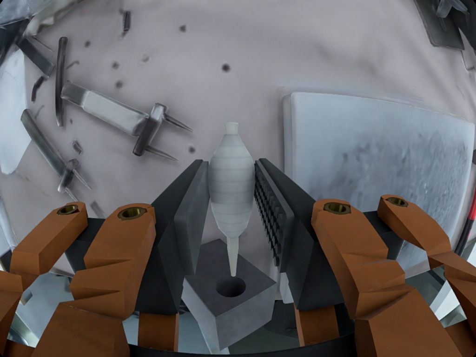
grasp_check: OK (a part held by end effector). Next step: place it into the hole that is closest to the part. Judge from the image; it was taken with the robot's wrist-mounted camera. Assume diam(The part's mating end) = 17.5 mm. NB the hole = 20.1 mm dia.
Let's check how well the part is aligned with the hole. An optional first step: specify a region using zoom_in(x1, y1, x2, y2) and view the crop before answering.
zoom_in(150, 160, 300, 310)
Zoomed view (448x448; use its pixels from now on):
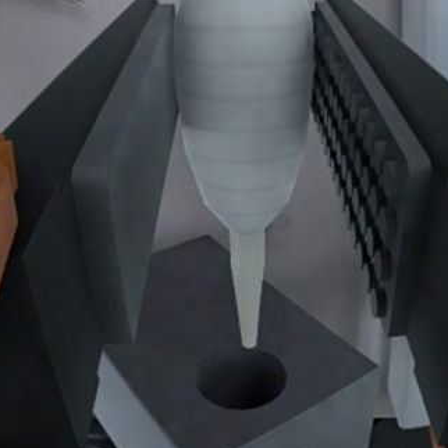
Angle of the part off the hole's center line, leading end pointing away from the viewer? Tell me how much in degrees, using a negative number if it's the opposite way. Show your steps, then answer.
If it were straight, the part would be seen about 47° from end-on
It's seen about 53° from end-on
Its rear end leans 53 - 47 = 6° away from the viewer, so its leading end points toward the viewer
So: -6
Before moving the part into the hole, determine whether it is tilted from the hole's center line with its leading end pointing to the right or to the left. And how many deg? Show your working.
Leading end at [249, 344]
50 mm back along its center line: [245, 115]
If it were straight, that would be at [246, 125]
The difference has a component of 0.6 px to the left
At about 5.73 px/mm, that's 0.6 / 5.73 = 0.1 mm
Its rear end leans asin(0.1 / 50) = 0° that way
So: 0 degrees
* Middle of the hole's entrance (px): [241, 376]
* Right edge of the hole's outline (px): [287, 375]
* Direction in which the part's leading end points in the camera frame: [0.01, 0.99, 0.17]
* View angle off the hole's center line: 44 degrees
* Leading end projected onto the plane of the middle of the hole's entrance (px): [249, 377]
